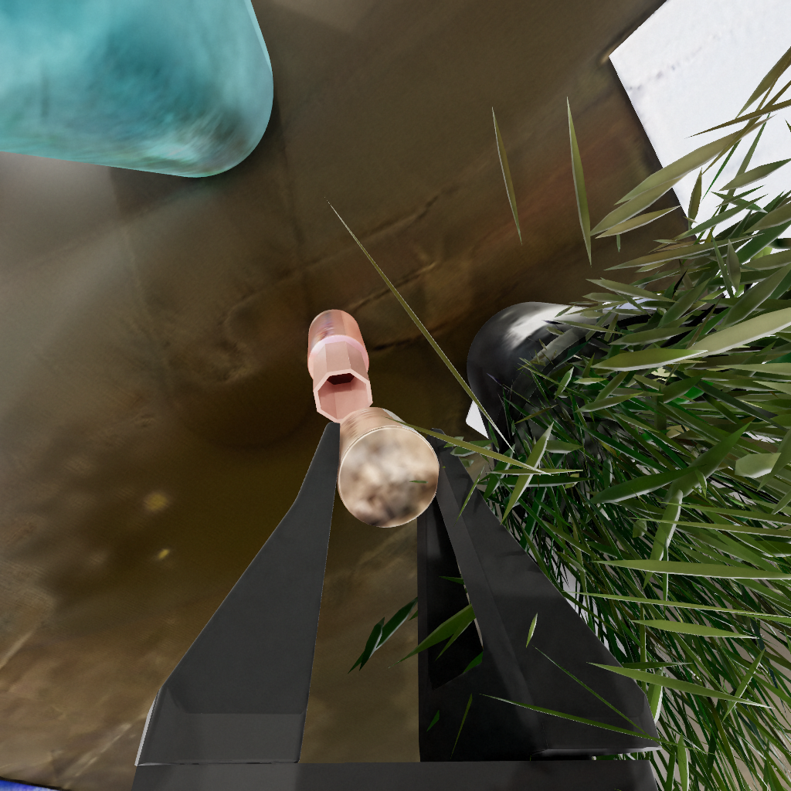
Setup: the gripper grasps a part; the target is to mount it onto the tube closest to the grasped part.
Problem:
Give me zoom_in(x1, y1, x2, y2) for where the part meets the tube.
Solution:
zoom_in(240, 290, 500, 550)
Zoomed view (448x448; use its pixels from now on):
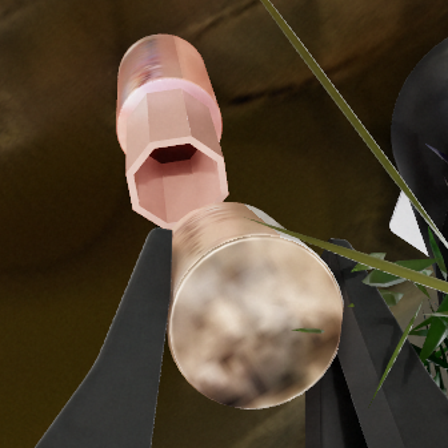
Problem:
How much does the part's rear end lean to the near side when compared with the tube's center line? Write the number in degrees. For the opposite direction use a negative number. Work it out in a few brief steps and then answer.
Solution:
Leading end at (225, 269)
30 mm back along its center line: (251, 312)
If it were straight, that would be at (247, 368)
The difference has a component of 48.0 px to the near side
At about 5.42 px/mm, that's 48.0 / 5.42 = 8.9 mm
Its rear end leans asin(8.9 / 30) = 17° that way, so its leading end points to the far side
=> +17
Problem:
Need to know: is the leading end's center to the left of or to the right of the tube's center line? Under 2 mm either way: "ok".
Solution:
right
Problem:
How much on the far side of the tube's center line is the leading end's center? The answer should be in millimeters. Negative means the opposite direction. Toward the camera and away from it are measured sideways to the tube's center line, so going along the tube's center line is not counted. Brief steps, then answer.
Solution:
Leading end at (225, 269), tube at (178, 183)
Gap along the axis ≈ 16.3 mm
Pushed straight on, it lands at (216, 230)
Its miss has a component of 52.5 px to the far side
Scale that way ≈ 4.42 px/mm
Offset = 52.5 / 4.42 = 11.9 mm
=> +11.9
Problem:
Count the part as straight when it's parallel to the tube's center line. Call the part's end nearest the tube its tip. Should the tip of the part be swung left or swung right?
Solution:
It should be swung right.
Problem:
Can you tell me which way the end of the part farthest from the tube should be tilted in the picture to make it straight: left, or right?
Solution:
Left
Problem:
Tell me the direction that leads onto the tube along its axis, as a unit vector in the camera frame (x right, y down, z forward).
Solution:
[-0.16, -0.40, 0.90]
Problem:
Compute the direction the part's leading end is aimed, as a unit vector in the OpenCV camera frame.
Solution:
[-0.19, -0.11, 0.98]
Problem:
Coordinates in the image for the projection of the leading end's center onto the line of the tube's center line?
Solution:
(183, 220)
